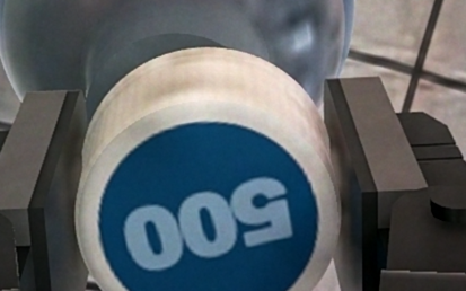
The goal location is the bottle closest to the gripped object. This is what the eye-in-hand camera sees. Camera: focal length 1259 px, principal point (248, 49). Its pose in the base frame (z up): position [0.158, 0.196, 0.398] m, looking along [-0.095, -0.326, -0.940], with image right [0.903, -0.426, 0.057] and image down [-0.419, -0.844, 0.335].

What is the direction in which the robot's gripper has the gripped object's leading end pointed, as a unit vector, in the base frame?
[0.00, -0.04, -1.00]
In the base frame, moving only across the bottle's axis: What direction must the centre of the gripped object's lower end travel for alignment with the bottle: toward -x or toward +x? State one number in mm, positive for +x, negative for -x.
-4
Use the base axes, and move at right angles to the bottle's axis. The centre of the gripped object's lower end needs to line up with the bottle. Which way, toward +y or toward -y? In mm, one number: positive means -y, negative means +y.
-2
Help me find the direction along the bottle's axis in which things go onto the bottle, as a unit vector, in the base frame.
[0.00, 0.00, -1.00]
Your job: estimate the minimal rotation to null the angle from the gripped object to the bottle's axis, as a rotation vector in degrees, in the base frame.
[2, 0, 0]
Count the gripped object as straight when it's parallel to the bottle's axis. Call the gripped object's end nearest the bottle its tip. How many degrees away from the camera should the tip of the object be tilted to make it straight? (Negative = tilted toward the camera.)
-2°
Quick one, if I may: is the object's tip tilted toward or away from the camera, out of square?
Away
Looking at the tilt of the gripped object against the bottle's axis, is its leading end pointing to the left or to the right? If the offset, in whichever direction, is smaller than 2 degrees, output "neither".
neither
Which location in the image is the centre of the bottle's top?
(175, 119)
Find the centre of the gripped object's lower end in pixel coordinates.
(207, 165)
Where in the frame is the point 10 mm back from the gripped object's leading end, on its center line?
(208, 198)
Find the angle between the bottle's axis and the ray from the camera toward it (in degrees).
23
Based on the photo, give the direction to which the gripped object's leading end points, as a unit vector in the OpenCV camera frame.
[-0.04, -0.30, 0.95]
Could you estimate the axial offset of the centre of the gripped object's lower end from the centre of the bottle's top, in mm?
15
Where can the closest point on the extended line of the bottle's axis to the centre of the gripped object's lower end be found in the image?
(175, 166)
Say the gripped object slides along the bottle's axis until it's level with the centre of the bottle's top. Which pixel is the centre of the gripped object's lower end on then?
(204, 119)
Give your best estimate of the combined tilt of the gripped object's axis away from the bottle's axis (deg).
2
